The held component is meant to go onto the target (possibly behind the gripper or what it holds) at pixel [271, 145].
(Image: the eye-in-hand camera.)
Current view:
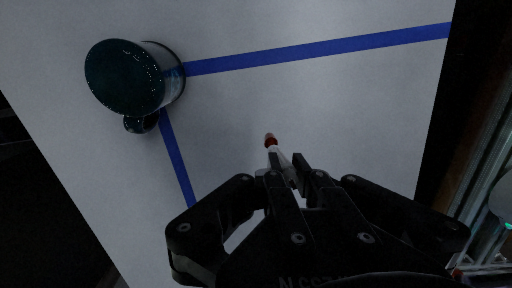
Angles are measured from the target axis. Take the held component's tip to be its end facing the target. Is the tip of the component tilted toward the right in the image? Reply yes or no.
no

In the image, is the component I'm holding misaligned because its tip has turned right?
No

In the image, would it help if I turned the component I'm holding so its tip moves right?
Yes

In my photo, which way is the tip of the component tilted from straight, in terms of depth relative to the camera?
Away from the camera

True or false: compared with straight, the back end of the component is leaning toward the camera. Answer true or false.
true

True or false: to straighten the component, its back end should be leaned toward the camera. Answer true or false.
false
